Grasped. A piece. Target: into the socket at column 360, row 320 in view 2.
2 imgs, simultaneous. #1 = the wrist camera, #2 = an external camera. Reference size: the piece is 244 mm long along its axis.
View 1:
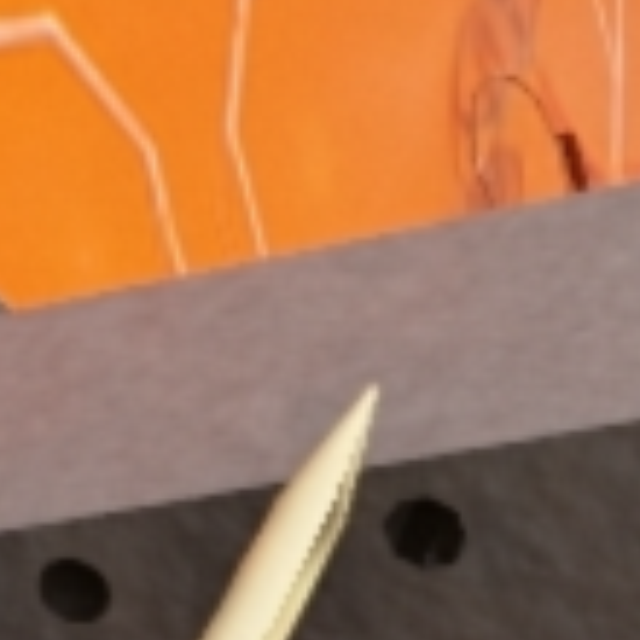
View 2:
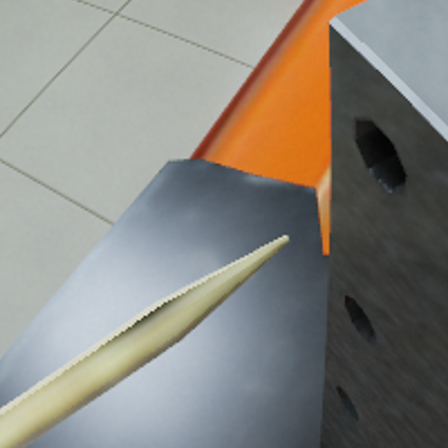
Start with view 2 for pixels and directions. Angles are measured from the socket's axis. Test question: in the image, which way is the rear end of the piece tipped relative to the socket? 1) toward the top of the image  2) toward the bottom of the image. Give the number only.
2
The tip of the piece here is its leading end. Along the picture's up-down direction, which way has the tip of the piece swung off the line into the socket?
Upward
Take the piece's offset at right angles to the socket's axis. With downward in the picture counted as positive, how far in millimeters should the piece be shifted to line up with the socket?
+11.6 mm
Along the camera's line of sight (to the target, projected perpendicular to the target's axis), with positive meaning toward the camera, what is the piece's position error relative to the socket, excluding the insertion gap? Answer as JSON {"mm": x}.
{"mm": -4.6}
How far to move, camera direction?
4.6 mm toward the camera.
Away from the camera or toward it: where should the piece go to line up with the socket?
Toward it
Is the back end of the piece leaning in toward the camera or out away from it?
away
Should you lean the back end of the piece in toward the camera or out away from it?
toward
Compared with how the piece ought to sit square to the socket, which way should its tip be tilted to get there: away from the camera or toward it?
Away from the camera
